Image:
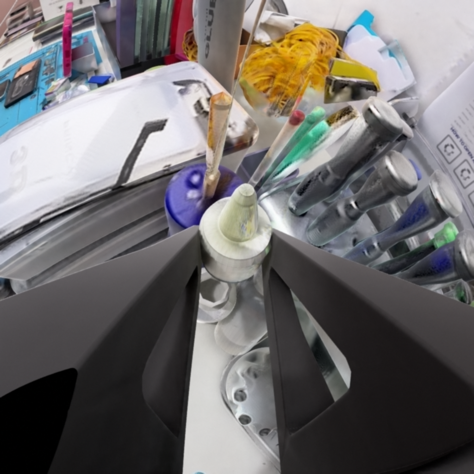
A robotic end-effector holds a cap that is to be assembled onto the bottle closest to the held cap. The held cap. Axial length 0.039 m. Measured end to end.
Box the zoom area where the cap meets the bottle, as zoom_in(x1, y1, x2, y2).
zoom_in(150, 100, 370, 320)
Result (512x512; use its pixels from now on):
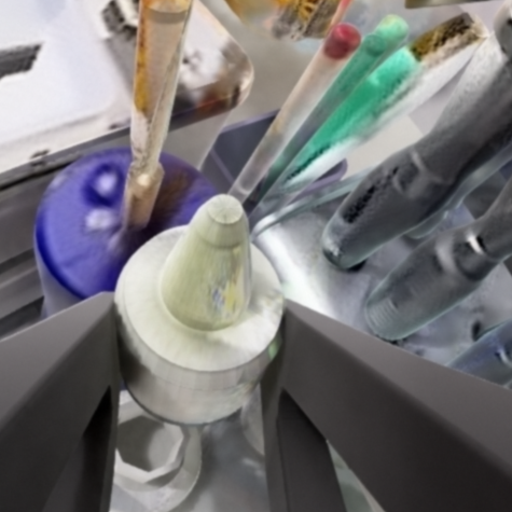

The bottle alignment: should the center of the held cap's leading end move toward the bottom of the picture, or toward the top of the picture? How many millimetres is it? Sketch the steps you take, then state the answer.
Bottom at (188, 358), bottle at (147, 436)
Gap along the axis ≈ 33.1 mm
Pushed straight on, it lands at (164, 399)
Its miss has a component of 37.9 px toward the top of the picture
Scale that way ≈ 4.61 px/mm
Offset = 37.9 / 4.61 = 8.2 mm
Final answer: 8.2 mm down

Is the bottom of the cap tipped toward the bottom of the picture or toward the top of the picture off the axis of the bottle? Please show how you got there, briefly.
Bottom at (188, 358)
30 mm back along its center line: (207, 255)
If it were straight, that would be at (231, 285)
The difference has a component of 29.1 px toward the top of the picture
At about 8.35 px/mm, that's 29.1 / 8.35 = 3.5 mm
Its top leans asin(3.5 / 30) = 7° that way, so its bottom points toward the bottom of the picture
Final answer: down
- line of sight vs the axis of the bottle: 9°
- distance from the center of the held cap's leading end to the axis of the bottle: 8.9 mm
